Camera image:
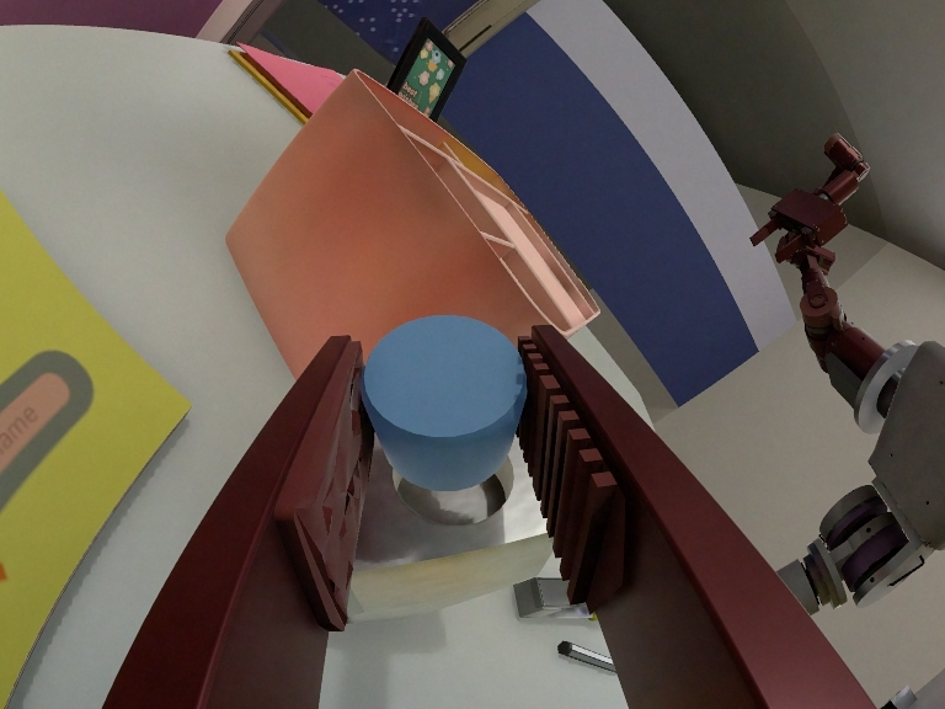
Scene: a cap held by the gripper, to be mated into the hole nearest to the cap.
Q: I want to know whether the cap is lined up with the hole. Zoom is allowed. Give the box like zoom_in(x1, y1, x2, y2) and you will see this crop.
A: zoom_in(260, 290, 530, 560)
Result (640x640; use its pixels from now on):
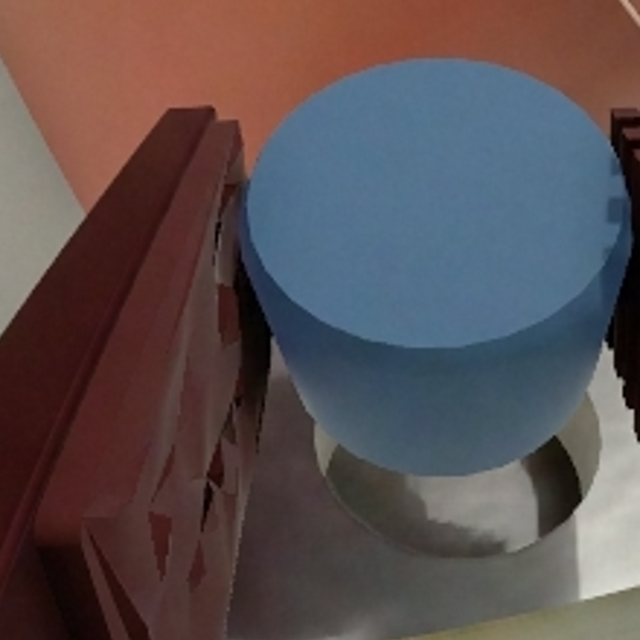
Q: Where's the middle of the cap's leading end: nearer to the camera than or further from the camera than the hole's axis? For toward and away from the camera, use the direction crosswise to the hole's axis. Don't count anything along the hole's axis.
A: nearer
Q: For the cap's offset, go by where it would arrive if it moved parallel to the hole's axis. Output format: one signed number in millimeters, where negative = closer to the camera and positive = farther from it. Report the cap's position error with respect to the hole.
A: -1.5
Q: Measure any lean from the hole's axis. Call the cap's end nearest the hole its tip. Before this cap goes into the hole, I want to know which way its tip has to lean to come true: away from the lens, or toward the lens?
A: Toward the lens
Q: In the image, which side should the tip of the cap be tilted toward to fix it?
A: Left
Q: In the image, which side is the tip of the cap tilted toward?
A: Right
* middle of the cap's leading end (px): x=443, y=347
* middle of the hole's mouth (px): x=458, y=430
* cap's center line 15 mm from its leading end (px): x=437, y=239
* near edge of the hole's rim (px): x=449, y=558
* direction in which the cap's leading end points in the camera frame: [-0.02, 0.68, 0.73]
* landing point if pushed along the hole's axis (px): x=437, y=440
